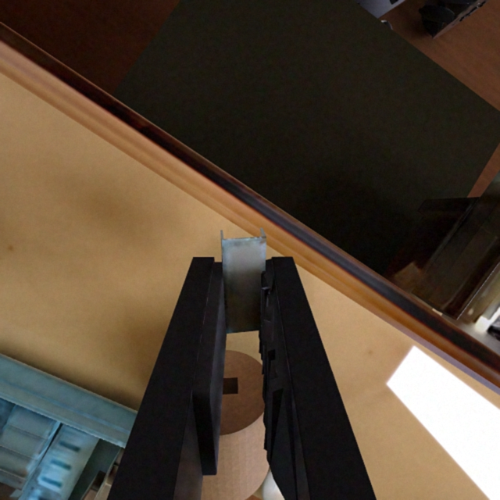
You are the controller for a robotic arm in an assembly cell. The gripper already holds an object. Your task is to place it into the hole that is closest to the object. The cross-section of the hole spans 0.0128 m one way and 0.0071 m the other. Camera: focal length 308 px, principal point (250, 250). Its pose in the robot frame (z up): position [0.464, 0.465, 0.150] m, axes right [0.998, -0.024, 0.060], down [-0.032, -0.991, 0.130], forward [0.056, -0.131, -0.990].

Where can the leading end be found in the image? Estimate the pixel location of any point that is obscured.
(243, 325)
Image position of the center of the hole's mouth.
(219, 386)
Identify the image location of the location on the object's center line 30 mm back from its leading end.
(242, 243)
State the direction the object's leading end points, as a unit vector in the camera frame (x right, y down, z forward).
[0.00, 0.88, 0.48]
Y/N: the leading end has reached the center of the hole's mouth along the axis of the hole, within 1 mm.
no
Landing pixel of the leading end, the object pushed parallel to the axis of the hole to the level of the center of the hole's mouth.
(244, 380)
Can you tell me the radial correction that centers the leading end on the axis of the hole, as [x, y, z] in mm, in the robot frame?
[-8.8, -0.5, 1.7]
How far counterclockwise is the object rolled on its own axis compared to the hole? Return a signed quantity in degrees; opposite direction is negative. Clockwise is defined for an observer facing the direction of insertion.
4
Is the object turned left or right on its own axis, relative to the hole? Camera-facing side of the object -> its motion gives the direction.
right
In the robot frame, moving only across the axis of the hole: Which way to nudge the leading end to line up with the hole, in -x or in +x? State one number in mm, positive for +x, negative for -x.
-9
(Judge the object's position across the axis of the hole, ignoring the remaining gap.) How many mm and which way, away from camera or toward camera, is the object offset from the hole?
2 mm away from the camera.
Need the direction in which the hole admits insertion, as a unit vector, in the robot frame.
[0.00, -0.96, -0.29]
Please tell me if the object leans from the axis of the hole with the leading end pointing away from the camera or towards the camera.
away
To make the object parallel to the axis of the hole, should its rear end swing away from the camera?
yes
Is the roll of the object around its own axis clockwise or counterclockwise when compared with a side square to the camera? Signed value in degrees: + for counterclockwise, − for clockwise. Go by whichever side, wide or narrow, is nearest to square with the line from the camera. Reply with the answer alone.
7
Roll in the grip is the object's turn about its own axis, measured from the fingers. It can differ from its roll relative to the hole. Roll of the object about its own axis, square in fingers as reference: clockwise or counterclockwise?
counterclockwise
